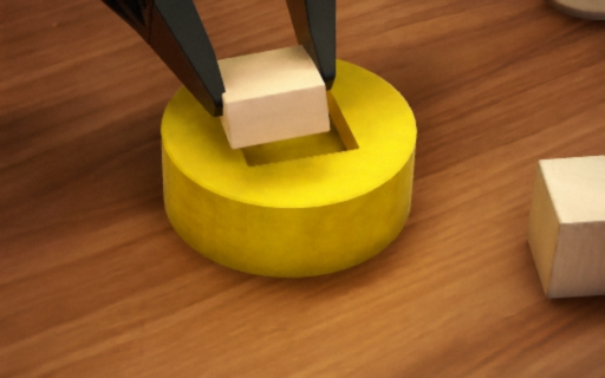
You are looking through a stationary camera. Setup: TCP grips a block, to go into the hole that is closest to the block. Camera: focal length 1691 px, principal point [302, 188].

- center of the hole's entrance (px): [288, 124]
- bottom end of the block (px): [271, 119]
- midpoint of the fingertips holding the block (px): [279, 97]
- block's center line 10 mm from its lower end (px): [267, 88]
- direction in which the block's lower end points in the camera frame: [0.10, 0.86, 0.50]
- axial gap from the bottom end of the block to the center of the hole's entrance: 8.9 mm
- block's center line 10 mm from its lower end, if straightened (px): [271, 91]
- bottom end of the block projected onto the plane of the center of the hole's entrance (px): [271, 143]
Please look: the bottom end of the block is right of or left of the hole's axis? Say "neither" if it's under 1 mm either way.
left
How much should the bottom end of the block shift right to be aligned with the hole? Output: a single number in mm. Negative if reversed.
5.1
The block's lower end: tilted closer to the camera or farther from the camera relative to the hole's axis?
closer
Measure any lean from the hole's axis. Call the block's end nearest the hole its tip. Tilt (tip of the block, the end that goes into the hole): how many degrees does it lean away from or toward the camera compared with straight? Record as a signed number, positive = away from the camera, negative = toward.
-9.3°
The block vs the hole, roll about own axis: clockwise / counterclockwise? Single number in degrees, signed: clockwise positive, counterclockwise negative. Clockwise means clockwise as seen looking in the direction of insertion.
3.8
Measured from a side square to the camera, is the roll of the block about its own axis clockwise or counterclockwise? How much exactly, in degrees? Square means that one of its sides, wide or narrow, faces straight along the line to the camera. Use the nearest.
7.9° counterclockwise
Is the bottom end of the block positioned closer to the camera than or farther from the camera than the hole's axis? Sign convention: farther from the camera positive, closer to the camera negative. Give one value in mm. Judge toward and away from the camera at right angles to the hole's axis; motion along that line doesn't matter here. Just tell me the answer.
-9.3
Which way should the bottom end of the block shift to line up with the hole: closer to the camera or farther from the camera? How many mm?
9.3 mm farther
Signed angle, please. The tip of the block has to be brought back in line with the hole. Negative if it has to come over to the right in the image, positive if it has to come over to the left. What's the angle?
6.7°
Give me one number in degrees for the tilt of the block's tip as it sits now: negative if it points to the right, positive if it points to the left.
-6.7°
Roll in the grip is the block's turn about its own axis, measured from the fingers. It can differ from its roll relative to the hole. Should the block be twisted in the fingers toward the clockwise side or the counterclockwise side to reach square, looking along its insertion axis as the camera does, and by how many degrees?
the counterclockwise side, 5.9 degrees
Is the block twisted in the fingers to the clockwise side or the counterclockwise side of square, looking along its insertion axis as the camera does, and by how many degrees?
the clockwise side, 5.9 degrees
